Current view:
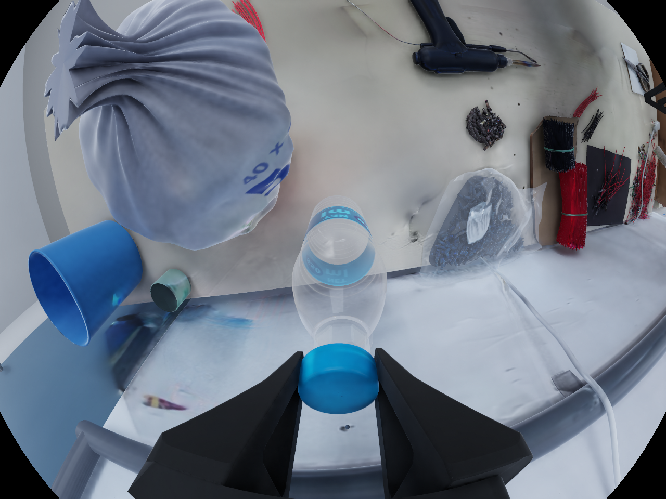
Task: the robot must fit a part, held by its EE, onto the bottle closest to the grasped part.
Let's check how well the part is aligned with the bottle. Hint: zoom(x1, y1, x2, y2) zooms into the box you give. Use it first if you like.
zoom(260, 300, 380, 420)
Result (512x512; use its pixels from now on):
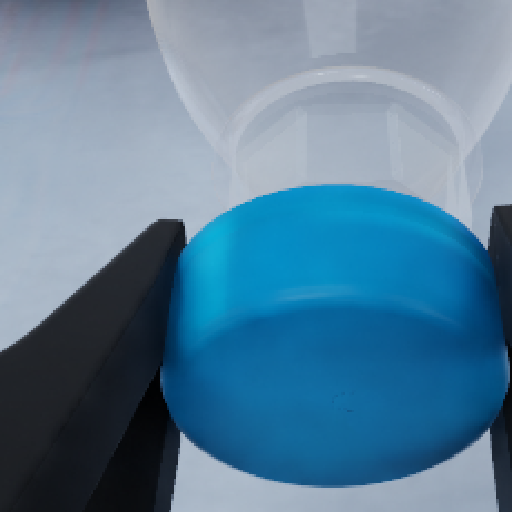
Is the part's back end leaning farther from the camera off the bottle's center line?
no
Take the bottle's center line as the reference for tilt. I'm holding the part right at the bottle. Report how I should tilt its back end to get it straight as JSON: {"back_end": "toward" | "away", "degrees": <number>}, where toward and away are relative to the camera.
{"back_end": "away", "degrees": 2}
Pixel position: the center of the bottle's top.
(350, 255)
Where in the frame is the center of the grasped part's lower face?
(333, 297)
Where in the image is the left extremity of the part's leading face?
(172, 297)
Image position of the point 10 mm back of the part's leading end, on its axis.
(334, 372)
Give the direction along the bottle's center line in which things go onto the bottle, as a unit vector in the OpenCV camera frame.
[0.00, -0.39, 0.92]
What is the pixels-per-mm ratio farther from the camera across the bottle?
6.1
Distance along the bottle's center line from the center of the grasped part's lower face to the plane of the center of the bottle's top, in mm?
6 mm
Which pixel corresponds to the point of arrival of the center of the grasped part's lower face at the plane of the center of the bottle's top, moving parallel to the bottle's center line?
(333, 252)
